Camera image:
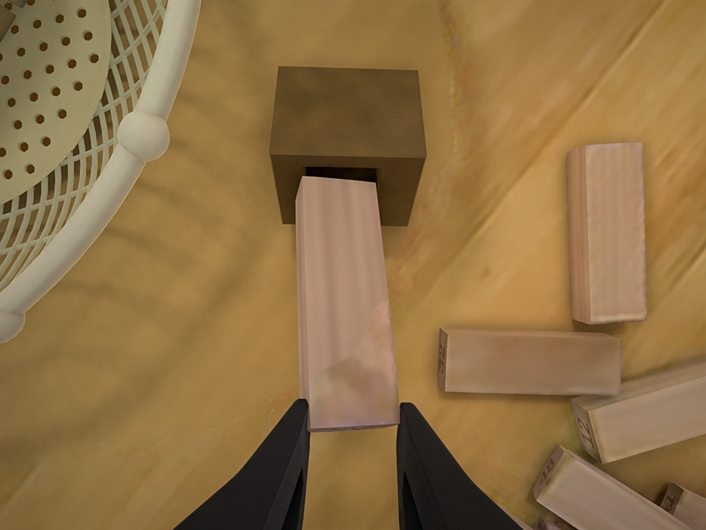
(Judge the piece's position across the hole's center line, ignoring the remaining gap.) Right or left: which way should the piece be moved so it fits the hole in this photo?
right

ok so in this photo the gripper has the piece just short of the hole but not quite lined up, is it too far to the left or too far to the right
too far to the left

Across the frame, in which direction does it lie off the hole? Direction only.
left

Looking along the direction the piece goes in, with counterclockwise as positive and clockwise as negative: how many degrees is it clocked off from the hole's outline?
-13°

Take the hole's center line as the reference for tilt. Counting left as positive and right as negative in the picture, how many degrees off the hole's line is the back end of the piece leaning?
-4°

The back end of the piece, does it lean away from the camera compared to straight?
Yes

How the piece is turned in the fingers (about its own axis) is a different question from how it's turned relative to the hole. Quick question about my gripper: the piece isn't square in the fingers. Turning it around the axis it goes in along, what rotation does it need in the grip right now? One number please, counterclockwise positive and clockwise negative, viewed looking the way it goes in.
14°
